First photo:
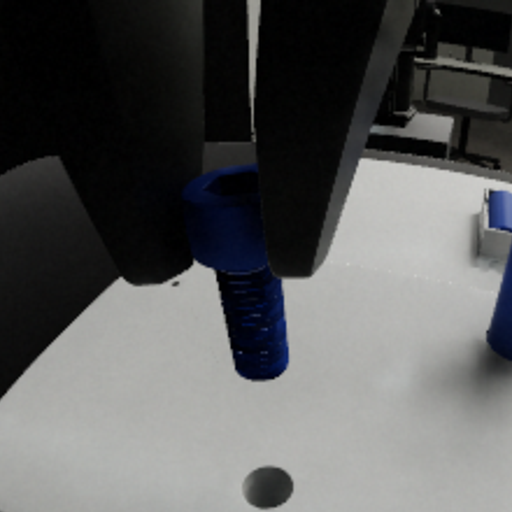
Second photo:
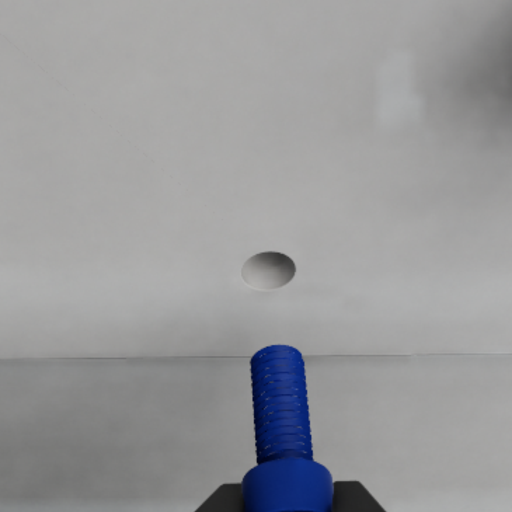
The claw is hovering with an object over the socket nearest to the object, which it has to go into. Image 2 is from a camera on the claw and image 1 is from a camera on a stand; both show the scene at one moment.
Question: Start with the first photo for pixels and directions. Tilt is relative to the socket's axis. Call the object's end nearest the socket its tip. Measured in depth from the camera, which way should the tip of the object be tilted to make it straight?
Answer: Toward the camera
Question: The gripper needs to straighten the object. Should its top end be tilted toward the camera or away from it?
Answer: away
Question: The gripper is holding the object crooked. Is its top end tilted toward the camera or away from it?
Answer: toward
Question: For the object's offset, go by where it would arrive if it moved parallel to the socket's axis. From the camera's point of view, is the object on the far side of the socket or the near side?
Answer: The far side
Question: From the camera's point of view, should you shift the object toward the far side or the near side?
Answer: The near side
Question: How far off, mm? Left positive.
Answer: -2.0 mm
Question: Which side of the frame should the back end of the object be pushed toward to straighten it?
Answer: Right
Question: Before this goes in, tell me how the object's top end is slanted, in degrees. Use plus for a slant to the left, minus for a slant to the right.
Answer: +2°
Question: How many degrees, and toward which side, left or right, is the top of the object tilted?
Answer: 2 degrees, left
